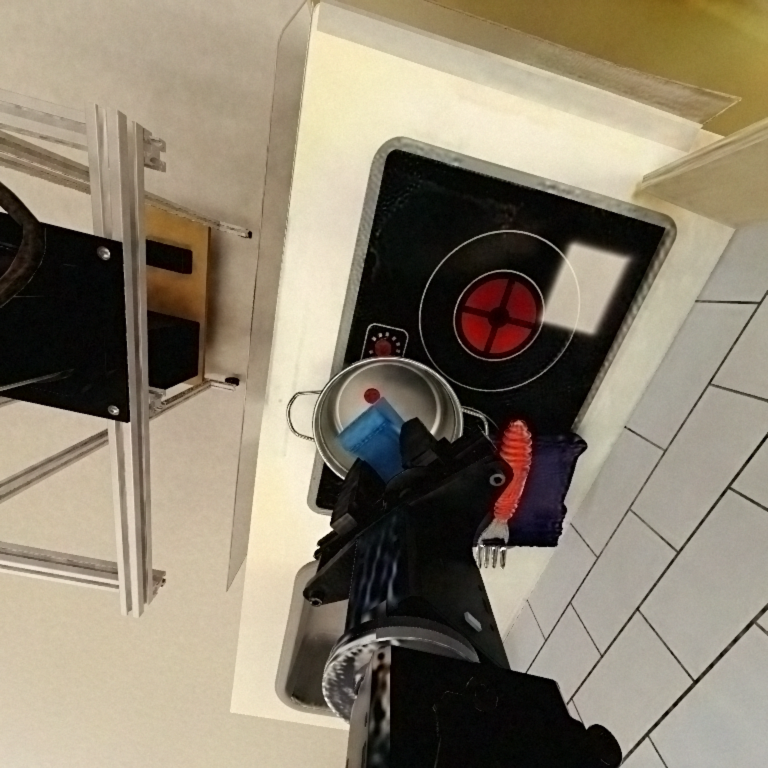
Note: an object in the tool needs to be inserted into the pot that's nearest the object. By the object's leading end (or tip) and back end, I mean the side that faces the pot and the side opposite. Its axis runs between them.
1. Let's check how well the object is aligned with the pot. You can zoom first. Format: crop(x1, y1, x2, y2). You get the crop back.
crop(300, 340, 560, 600)
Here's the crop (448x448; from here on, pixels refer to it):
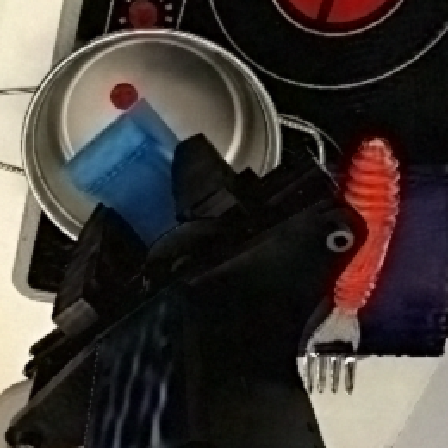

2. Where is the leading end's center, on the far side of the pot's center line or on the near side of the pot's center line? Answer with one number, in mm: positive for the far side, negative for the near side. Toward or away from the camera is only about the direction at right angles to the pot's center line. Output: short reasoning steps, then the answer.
Leading end at x=168, y=185, pot at x=151, y=155
Gap along the axis ≈ 12.4 mm
Pushed straight in, it lands at x=167, y=169
Its miss has a component of 14.2 px to the far side
Scale that way ≈ 2.32 px/mm
Offset = 14.2 / 2.32 = 6.1 mm
Answer: 6.1

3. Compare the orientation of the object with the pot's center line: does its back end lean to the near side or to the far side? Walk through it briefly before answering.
Leading end at x=168, y=185
20 mm back along its center line: x=161, y=207
If it were straight, that would be at x=170, y=218
The difference has a component of 9.7 px to the near side
At about 2.67 px/mm, that's 9.7 / 2.67 = 3.6 mm
Its back end leans asin(3.6 / 20) = 10° that way, so its leading end points to the far side
Answer: near side

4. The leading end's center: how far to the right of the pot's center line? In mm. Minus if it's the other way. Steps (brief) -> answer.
Leading end at x=168, y=185, pot at x=151, y=155
Gap along the axis ≈ 12.4 mm
Pushed straight in, it lands at x=167, y=169
Its miss has a component of 15.6 px right
Scale that way ≈ 2.6 px/mm
Offset = 15.6 / 2.6 = 6.0 mm
Answer: 6.0

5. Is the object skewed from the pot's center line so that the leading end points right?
yes
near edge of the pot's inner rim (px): x=146, y=33
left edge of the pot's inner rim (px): x=27, y=159
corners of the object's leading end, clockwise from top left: x=84, y=144, x=143, y=95, x=255, y=228, x=192, y=272
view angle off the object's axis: 22°
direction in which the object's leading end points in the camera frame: [0.16, -0.14, 0.98]
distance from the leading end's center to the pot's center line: 8.6 mm
